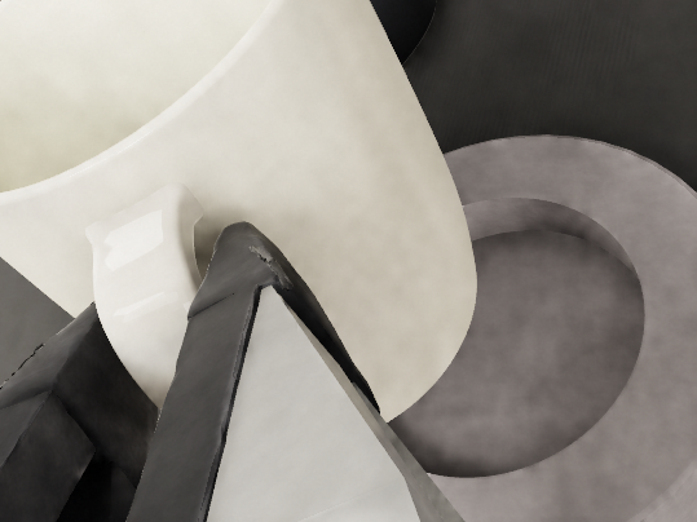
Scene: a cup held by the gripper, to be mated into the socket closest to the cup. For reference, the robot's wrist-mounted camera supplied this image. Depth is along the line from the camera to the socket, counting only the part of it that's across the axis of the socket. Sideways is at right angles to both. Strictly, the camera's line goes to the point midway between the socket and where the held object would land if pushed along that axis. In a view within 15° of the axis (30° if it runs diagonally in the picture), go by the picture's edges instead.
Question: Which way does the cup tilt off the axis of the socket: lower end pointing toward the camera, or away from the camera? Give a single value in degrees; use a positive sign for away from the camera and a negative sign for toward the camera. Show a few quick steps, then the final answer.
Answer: Lower end at (341, 321)
50 mm back along its center line: (216, 164)
If it were straight, that would be at (218, 180)
The difference has a component of 14.4 px away from the camera
At about 3.42 px/mm, that's 14.4 / 3.42 = 4.2 mm
Its back end leans asin(4.2 / 50) = 5° that way, so its lower end points toward the camera
=> -5

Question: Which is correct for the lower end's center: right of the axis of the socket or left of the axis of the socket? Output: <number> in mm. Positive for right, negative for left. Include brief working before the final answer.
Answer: Lower end at (341, 321), socket at (479, 326)
Gap along the axis ≈ 27.4 mm
Pushed straight in, it lands at (396, 383)
Its miss has a component of 100.3 px left
Scale that way ≈ 4.49 px/mm
Offset = 100.3 / 4.49 = 22.3 mm
=> -22.3
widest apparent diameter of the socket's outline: 319 px
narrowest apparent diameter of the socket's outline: 265 px
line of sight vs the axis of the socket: 37 degrees
